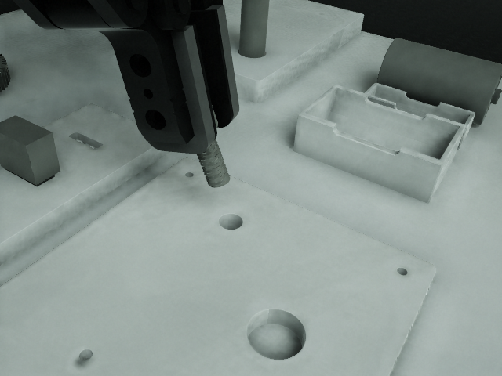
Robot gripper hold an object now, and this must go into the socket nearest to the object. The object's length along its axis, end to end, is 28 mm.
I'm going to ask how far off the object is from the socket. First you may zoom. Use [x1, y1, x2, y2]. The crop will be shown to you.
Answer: [160, 110, 310, 260]
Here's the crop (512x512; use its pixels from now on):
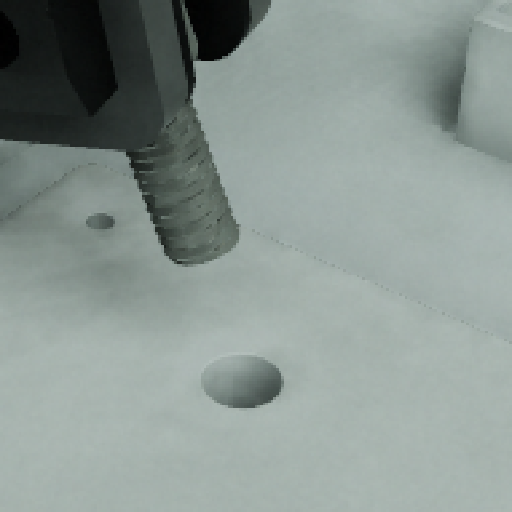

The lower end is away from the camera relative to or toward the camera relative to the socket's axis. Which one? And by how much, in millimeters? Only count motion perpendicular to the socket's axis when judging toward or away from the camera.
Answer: Away, 1.4 mm

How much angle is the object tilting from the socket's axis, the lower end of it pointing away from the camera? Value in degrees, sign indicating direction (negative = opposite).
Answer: -7.6

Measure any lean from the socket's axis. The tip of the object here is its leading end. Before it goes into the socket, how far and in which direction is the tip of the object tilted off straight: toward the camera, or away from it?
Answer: 7.6° toward the camera

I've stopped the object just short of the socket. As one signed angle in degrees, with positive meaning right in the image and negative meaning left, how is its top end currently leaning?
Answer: -19.5°

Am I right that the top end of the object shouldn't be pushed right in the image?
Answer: No

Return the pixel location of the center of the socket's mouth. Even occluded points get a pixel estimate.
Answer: [241, 379]

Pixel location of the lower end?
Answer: [202, 245]

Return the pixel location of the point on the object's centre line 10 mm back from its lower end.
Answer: [171, 160]

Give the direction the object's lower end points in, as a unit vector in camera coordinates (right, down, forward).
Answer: [0.28, 0.83, 0.49]

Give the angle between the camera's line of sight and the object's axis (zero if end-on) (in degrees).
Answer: 62.9°

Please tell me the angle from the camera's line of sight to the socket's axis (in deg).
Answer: 48.5°

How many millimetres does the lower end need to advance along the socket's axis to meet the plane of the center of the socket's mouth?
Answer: 16.7 mm

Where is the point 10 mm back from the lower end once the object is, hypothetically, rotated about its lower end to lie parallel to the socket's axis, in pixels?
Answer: [205, 163]

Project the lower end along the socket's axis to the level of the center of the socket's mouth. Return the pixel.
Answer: [198, 369]

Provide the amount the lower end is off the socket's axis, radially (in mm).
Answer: 4.8 mm
